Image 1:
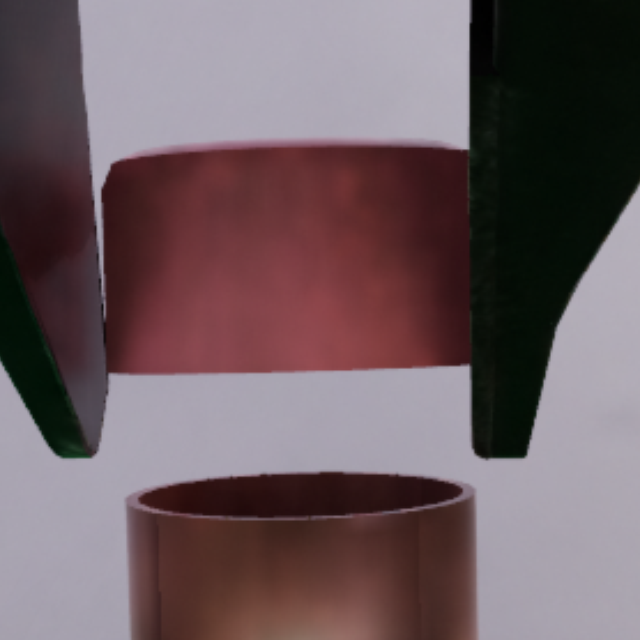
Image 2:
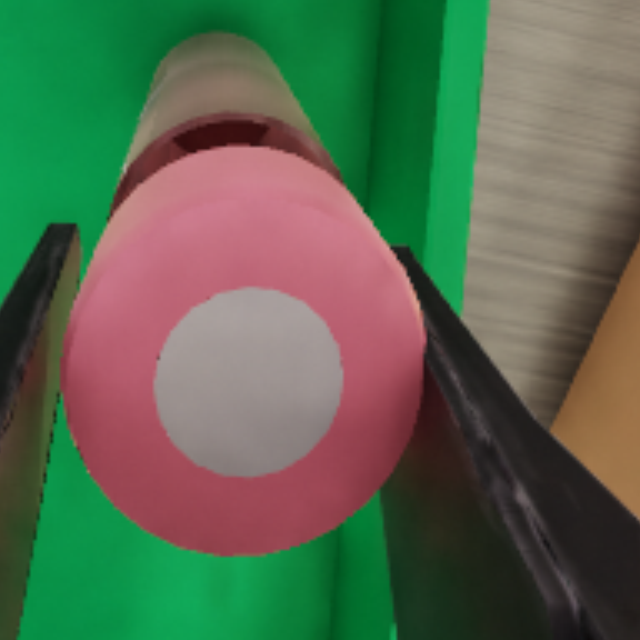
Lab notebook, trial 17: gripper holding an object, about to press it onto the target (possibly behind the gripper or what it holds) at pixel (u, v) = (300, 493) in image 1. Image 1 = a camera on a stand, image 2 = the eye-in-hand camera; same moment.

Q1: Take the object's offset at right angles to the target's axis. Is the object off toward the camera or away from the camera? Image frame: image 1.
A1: toward the camera
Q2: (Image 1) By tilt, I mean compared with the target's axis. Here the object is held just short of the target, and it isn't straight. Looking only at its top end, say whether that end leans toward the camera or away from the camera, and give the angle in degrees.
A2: Away from the camera, 3°
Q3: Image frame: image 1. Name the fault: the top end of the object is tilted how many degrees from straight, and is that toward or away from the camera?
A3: 3 degrees away from the camera
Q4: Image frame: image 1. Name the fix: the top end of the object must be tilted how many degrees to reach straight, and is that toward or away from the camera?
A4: 3 degrees toward the camera
